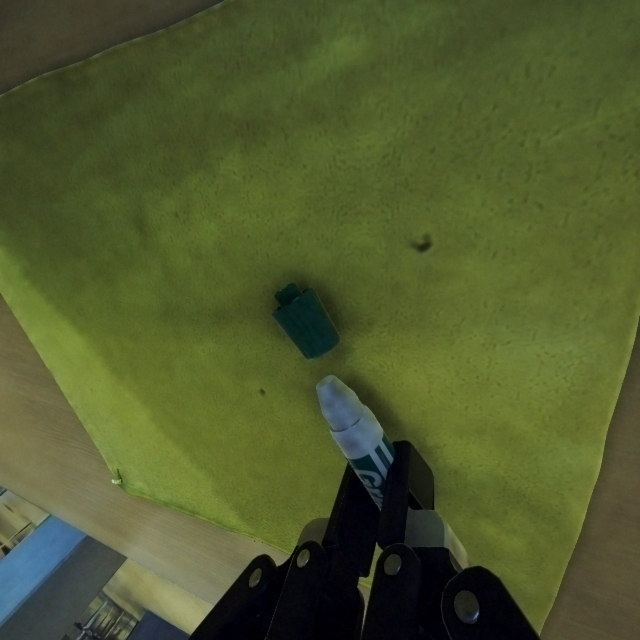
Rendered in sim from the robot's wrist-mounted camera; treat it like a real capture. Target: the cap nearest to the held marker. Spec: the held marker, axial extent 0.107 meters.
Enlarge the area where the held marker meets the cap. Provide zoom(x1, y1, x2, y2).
zoom(220, 290, 400, 470)
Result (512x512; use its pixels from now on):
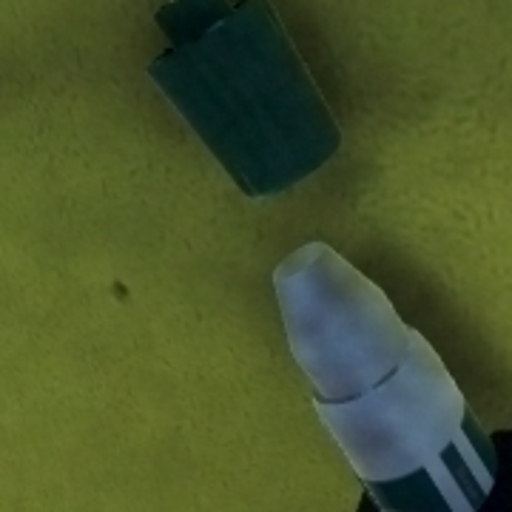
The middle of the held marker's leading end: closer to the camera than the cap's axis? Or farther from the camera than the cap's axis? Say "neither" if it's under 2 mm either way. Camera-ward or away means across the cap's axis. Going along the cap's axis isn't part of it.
Closer
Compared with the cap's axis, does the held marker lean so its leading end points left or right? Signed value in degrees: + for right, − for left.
2
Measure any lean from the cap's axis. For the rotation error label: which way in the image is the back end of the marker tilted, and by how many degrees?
Left, 2°
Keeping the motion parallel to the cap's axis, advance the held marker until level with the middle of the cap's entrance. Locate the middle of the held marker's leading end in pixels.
(262, 208)
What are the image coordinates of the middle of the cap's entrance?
(295, 164)
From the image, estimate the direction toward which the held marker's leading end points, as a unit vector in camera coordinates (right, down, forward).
[-0.52, -0.84, -0.13]
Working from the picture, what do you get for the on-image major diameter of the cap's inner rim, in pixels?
105 px
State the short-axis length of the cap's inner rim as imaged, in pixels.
28 px
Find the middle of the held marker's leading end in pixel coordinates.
(298, 260)
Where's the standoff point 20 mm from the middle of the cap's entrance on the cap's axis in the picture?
(370, 276)
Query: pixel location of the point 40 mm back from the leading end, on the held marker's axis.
(449, 498)
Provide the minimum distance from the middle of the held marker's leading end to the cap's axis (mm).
10.7 mm
